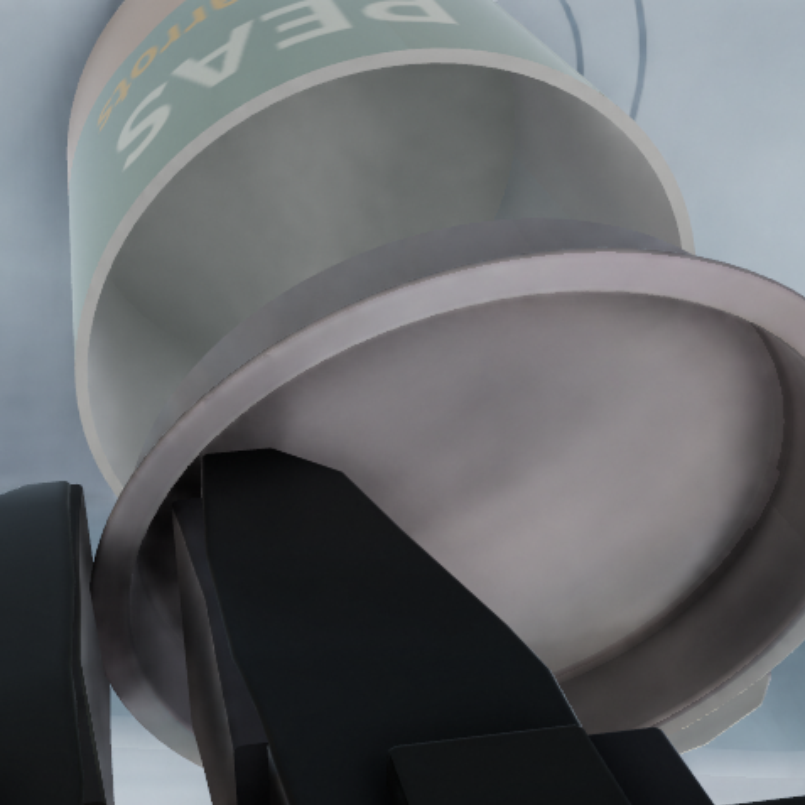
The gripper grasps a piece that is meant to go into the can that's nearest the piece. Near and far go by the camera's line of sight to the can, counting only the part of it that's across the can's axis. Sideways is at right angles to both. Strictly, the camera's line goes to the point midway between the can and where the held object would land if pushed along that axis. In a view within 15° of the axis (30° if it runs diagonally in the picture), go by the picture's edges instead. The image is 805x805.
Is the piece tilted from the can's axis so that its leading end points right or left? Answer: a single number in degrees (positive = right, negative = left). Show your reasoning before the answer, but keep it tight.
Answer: Leading end at (452, 511)
10 mm back along its center line: (483, 594)
If it were straight, that would be at (487, 588)
The difference has a component of 5.5 px left
At about 12.08 px/mm, that's 5.5 / 12.08 = 0.5 mm
Its tail end leans asin(0.5 / 10) = 3° that way, so its leading end points right
Answer: 3
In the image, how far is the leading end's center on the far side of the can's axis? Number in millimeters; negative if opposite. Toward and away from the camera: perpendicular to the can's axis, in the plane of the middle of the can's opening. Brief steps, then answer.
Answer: Leading end at (452, 511), can at (386, 370)
Gap along the axis ≈ 17.5 mm
Pushed straight in, it lands at (403, 403)
Its miss has a component of 37.2 px away from the camera
Scale that way ≈ 7.72 px/mm
Offset = 37.2 / 7.72 = 4.8 mm
Answer: 4.8
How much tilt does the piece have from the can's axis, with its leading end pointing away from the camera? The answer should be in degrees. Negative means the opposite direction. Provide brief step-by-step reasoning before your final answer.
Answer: If it were straight, the piece would be seen about 45° from end-on
It's seen about 48° from end-on
Its tail end leans 48 - 45 = 3° away from the camera, so its leading end points towards the camera
Answer: -3
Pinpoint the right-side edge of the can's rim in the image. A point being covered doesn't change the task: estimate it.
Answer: (681, 234)
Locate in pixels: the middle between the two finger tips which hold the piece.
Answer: (140, 600)
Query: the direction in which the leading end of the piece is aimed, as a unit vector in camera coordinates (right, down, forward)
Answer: [-0.10, -0.68, 0.73]
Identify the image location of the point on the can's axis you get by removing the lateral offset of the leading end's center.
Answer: (435, 476)
